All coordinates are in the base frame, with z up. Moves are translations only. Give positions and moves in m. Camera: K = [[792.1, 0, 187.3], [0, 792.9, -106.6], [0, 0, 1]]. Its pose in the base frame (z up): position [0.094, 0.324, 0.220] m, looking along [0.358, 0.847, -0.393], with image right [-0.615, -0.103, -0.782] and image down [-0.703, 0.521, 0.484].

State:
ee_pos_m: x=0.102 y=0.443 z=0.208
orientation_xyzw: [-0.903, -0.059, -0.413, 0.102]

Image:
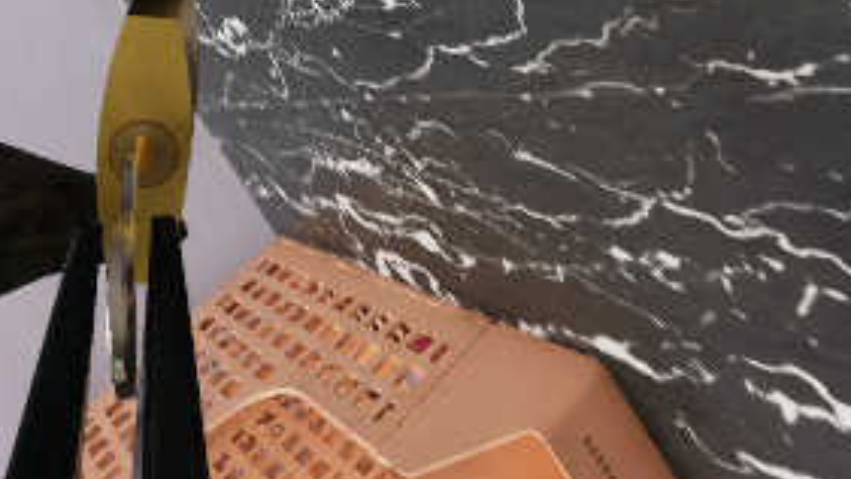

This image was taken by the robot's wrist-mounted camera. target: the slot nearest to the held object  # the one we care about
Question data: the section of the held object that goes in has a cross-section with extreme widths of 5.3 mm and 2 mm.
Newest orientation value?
[-0.903, -0.059, -0.413, 0.102]
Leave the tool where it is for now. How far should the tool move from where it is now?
x=0.000 y=0.000 z=0.000
